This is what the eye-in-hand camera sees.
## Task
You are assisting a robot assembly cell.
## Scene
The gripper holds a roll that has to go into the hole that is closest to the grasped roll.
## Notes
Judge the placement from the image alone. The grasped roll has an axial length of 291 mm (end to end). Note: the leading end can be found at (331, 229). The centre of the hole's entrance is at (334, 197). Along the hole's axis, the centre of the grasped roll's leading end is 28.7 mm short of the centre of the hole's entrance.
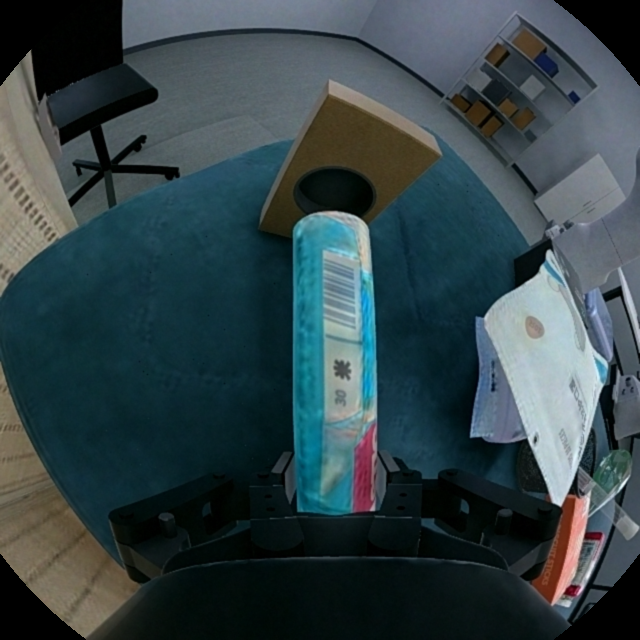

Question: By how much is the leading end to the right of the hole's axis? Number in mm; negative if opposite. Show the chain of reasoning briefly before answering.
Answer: Leading end at (331, 229), hole at (334, 197)
Gap along the axis ≈ 28.7 mm
Pushed straight in, it lands at (331, 196)
Its miss has a component of 3.4 px to the left
Scale that way ≈ 1.5 px/mm
Offset = 3.4 / 1.5 = 2.3 mm
So: -2.3
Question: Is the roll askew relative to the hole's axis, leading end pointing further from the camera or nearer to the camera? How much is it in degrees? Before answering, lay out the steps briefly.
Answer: Leading end at (331, 229)
50 mm back along its center line: (333, 309)
If it were straight, that would be at (330, 305)
The difference has a component of 4.7 px further from the camera
At about 0.68 px/mm, that's 4.7 / 0.68 = 6.9 mm
Its rear end leans asin(6.9 / 50) = 8° that way, so its leading end points nearer to the camera
So: nearer, 8 degrees
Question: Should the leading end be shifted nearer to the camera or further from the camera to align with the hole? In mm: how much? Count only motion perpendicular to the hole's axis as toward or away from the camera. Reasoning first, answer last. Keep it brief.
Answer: Leading end at (331, 229), hole at (334, 197)
Gap along the axis ≈ 28.7 mm
Pushed straight in, it lands at (331, 196)
Its miss has a component of 0.3 px nearer to the camera
Scale that way ≈ 1.02 px/mm
Offset = 0.3 / 1.02 = 0.3 mm
So: further, 0.3 mm
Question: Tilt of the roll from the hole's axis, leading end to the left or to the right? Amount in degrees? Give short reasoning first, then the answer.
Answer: Leading end at (331, 229)
50 mm back along its center line: (333, 309)
If it were straight, that would be at (330, 305)
The difference has a component of 3.4 px to the right
At about 1.85 px/mm, that's 3.4 / 1.85 = 1.8 mm
Its rear end leans asin(1.8 / 50) = 2° that way, so its leading end points to the left
So: left, 2 degrees
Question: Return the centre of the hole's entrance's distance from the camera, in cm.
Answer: 18.9 cm
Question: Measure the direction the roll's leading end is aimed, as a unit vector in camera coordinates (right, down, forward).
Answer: [-0.01, -0.98, 0.19]
